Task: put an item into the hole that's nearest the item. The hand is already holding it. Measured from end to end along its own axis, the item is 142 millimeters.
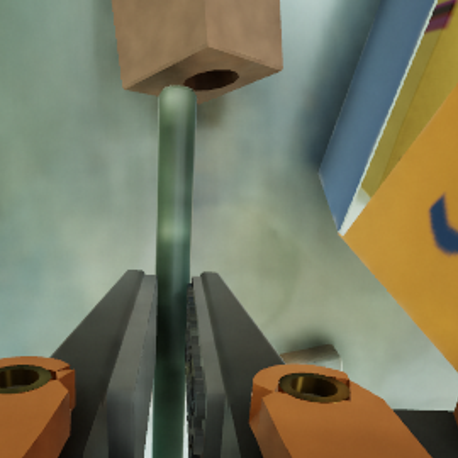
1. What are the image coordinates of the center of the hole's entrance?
(210, 80)
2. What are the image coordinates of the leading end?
(178, 91)
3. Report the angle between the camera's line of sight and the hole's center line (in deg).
73.1
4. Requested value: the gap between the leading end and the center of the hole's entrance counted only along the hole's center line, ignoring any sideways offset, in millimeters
3.8
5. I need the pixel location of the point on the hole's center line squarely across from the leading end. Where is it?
(212, 99)
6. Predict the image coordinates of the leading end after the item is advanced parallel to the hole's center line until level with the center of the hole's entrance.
(176, 71)
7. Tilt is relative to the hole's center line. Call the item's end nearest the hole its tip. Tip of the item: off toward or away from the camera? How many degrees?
Away, 1.9°
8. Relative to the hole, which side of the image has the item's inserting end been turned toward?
Right
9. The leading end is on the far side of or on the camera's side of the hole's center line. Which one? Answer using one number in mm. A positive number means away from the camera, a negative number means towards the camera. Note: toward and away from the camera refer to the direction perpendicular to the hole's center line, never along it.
-9.3
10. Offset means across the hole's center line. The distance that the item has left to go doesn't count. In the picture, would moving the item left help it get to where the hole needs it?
No
